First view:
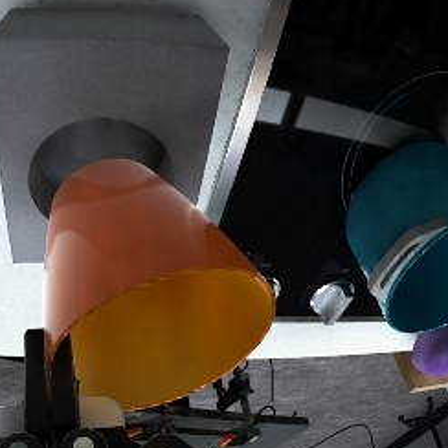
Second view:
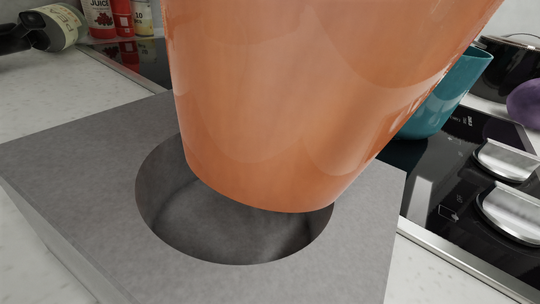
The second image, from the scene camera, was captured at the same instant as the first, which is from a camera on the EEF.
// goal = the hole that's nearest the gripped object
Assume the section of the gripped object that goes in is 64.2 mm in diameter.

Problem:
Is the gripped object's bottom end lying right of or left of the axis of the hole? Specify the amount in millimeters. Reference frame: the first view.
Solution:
right, 1.9 mm

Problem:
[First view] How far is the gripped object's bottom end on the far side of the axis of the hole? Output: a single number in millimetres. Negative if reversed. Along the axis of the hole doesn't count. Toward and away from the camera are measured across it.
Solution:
7.2

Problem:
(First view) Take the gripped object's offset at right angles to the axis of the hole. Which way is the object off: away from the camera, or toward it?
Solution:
away

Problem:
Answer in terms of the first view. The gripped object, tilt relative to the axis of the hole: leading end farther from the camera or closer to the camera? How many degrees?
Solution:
closer, 0.3°

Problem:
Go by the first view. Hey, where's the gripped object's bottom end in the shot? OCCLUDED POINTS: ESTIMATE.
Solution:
[106, 205]

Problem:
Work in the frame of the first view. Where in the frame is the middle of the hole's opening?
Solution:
[101, 183]

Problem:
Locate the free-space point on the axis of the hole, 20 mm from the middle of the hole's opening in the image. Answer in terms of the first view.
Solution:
[102, 211]

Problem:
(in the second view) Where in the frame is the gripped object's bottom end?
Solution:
[265, 161]

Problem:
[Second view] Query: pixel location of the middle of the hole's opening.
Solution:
[241, 172]

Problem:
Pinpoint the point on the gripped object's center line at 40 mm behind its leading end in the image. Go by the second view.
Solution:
[304, 27]

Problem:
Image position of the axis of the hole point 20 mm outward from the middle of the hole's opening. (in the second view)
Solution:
[247, 122]

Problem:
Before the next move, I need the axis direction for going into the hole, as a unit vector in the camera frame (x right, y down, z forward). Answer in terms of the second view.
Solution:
[-0.16, 0.79, 0.60]

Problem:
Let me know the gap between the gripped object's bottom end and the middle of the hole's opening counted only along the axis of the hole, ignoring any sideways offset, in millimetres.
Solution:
7.3 mm

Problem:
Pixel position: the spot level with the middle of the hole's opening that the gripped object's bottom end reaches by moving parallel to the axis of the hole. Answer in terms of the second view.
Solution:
[262, 177]

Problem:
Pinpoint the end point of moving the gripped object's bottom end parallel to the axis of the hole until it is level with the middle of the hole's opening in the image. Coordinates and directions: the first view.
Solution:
[106, 195]
